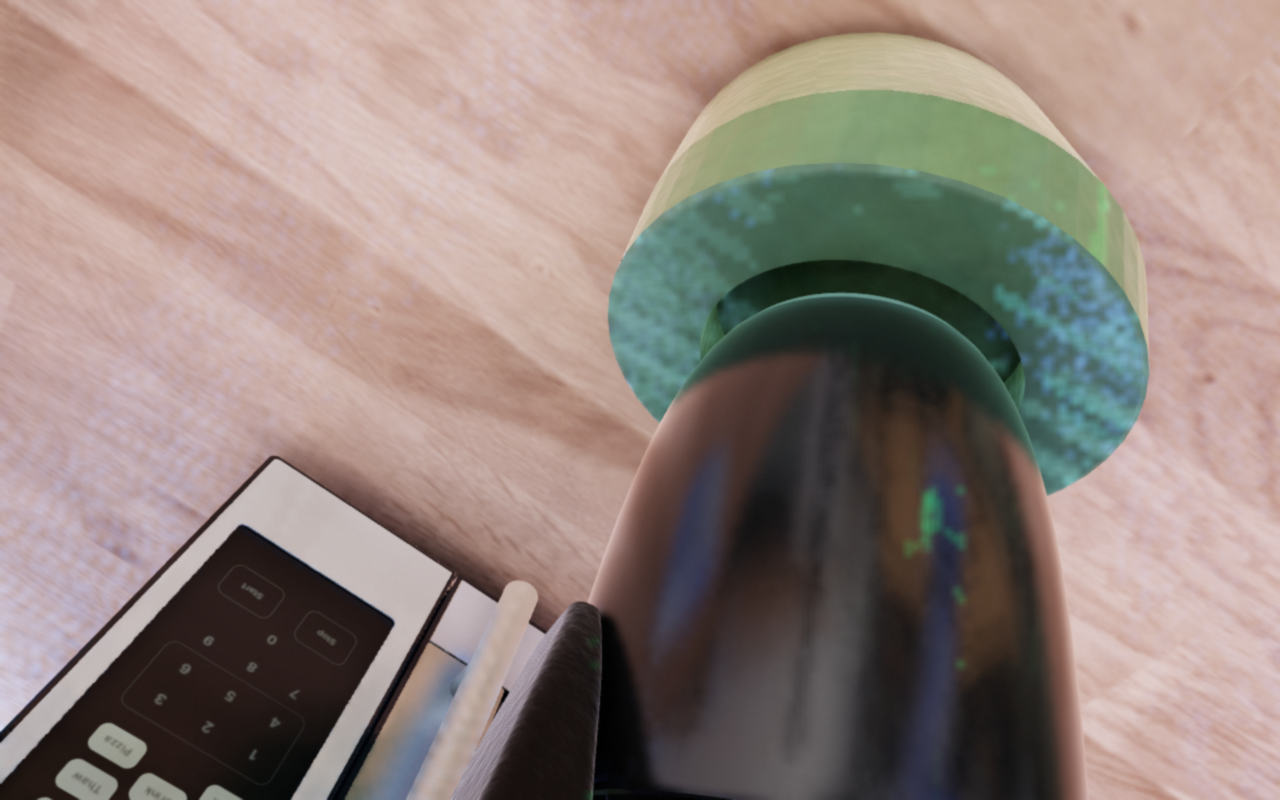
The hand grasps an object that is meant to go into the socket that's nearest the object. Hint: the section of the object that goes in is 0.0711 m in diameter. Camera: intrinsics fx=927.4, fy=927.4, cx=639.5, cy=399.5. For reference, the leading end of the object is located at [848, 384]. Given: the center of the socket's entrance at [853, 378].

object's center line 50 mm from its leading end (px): [824, 590]
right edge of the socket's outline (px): [1018, 411]
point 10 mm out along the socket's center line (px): [846, 412]
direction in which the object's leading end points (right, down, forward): [0.22, -0.78, 0.59]
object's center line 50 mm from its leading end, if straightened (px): [804, 587]
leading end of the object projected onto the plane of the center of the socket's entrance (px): [853, 361]
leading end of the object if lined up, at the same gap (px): [848, 401]
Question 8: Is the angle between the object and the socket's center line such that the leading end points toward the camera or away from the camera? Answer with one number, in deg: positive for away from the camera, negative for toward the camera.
0
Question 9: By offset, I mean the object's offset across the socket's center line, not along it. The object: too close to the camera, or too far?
Too close
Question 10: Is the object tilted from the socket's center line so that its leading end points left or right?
left
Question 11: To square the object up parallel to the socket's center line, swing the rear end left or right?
left
